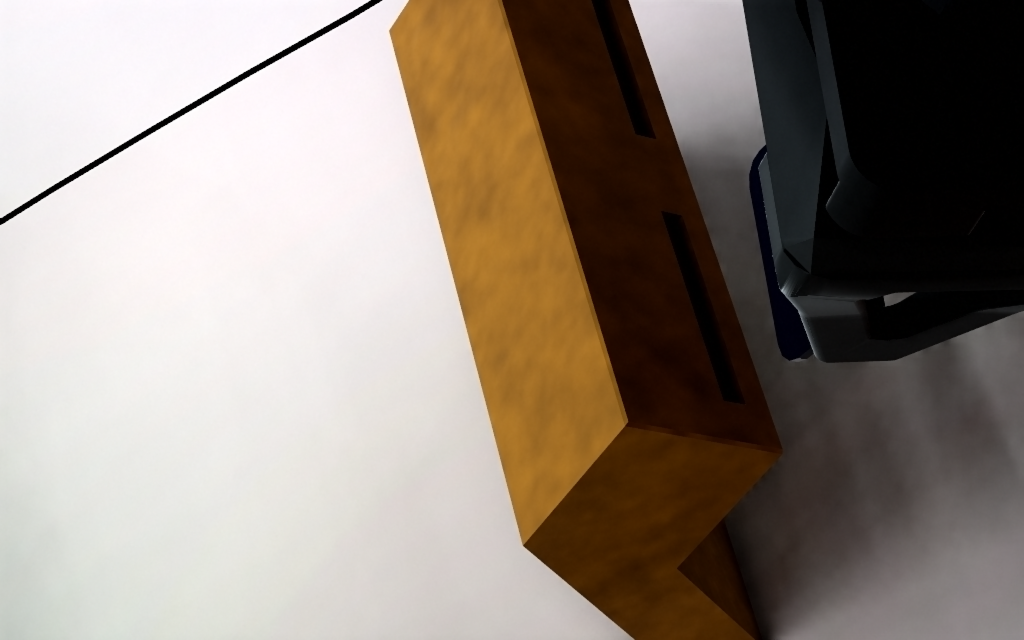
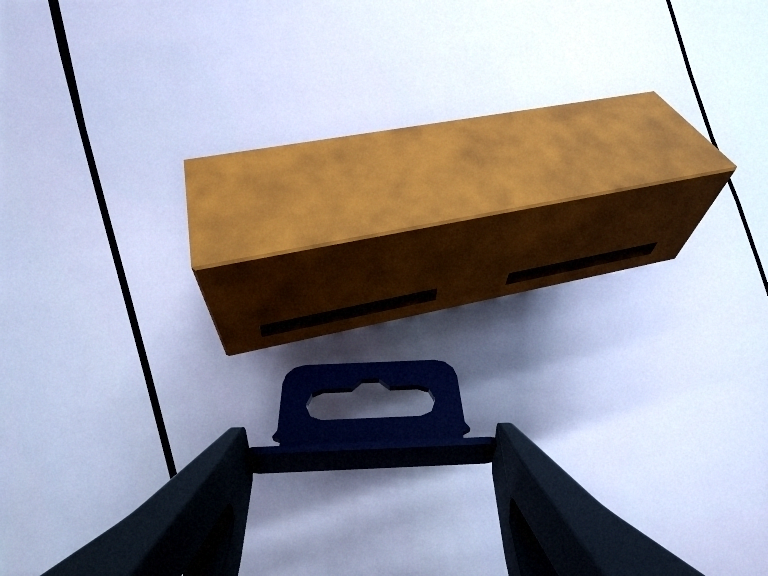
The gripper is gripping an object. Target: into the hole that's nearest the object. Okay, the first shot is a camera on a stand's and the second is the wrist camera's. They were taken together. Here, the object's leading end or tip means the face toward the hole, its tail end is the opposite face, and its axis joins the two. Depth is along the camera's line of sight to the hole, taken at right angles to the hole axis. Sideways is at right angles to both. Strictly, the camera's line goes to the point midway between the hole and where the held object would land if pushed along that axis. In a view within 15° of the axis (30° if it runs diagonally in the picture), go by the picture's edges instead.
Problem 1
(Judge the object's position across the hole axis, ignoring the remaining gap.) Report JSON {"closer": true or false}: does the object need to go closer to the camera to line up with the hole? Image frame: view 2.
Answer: {"closer": true}
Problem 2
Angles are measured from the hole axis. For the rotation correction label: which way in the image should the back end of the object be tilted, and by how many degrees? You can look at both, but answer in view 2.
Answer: Right, 13°
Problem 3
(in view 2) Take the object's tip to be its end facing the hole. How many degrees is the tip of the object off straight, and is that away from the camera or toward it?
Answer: 7°, away from the camera
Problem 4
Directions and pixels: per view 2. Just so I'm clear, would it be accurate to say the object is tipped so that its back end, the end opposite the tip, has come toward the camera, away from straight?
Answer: Yes
